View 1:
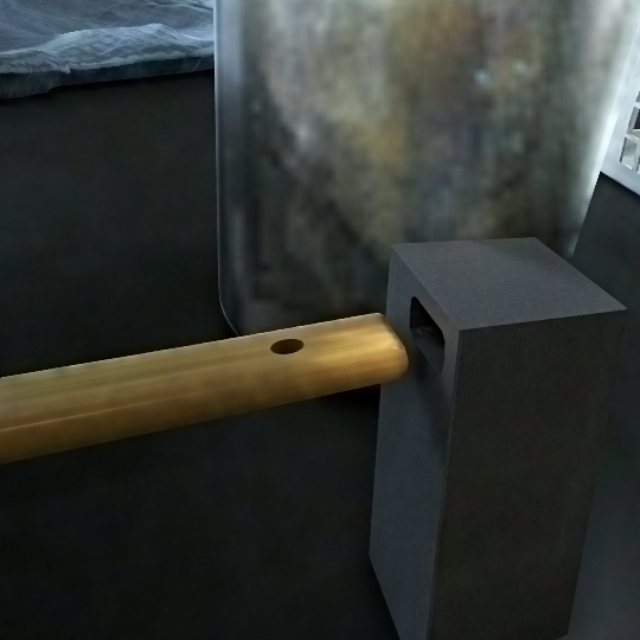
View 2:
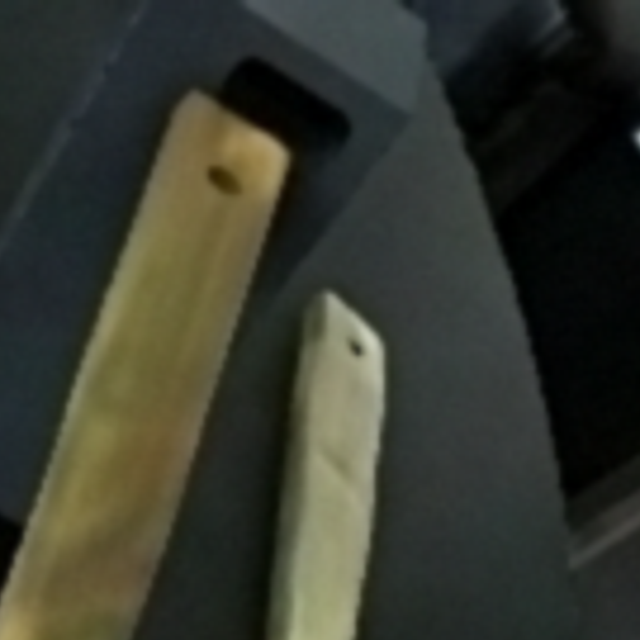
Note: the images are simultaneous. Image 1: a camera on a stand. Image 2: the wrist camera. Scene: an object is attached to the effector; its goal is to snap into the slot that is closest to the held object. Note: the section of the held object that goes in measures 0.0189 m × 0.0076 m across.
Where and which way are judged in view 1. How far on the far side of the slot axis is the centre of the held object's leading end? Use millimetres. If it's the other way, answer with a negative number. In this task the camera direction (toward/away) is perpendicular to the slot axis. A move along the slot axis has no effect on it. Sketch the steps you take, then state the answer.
View 1: leading end at (396, 342), slot at (426, 334)
View 2: leading end at (231, 135), slot at (282, 117)
Let g be the gap along the axis, d the offset away from view 1's camera, and s the offset downward in view 1
s ≈ 1.0 mm
In view 1 it looks 5.8 mm out along the axis: 0.95 g + 0.32 d = 5.8
In view 2 it looks -6.5 mm across the axis (right is positive): -0.99 d + 0.11 s = -6.5
Solving: g = 3.9 mm, d = 6.7 mm
Answer: +6.7
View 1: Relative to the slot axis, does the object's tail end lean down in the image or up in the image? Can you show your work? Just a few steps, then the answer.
Leading end at (396, 342)
50 mm back along its center line: (88, 400)
If it were straight, that would be at (86, 382)
The difference has a component of 18.2 px down in the image
At about 6.28 px/mm, that's 18.2 / 6.28 = 2.9 mm
Its tail end leans asin(2.9 / 50) = 3° that way, so its leading end points up in the image
Answer: Down
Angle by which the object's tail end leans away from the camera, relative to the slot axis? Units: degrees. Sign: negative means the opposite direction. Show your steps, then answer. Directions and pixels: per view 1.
If it were straight, the object would be seen about 74° from end-on
It's seen about 75° from end-on
Its tail end leans 75 - 74 = 1° away from the camera, so its leading end points toward the camera
Answer: +1
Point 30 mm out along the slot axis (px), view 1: (256, 355)
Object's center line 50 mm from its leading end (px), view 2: (170, 314)
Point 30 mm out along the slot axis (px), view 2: (259, 206)
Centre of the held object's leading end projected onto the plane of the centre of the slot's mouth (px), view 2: (234, 124)
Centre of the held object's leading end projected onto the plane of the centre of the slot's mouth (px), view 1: (415, 340)
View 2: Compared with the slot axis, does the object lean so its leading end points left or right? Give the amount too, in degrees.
Right, 1°
